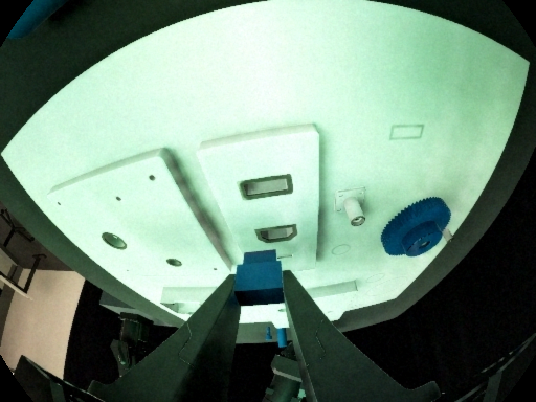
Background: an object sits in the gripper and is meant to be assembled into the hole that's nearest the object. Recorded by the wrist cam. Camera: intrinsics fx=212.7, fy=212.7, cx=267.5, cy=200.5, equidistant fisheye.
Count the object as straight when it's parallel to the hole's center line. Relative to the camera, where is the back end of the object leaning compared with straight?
Toward the camera

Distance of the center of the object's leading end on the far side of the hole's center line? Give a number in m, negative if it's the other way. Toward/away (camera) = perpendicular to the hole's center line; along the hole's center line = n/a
-0.0037

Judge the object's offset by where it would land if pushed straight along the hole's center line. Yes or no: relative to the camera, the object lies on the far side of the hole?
No

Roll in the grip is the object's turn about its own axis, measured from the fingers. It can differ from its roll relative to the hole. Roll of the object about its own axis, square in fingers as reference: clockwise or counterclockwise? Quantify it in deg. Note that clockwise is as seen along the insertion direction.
Counterclockwise, 2 deg
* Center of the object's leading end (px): [261, 256]
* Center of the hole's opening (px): [276, 234]
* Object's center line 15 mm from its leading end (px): [260, 277]
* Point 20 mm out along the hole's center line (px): [279, 265]

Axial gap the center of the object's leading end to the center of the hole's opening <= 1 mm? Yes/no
No
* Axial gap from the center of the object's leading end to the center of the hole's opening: 0.0161 m
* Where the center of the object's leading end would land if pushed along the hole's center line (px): [260, 231]
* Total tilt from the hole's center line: 17 deg
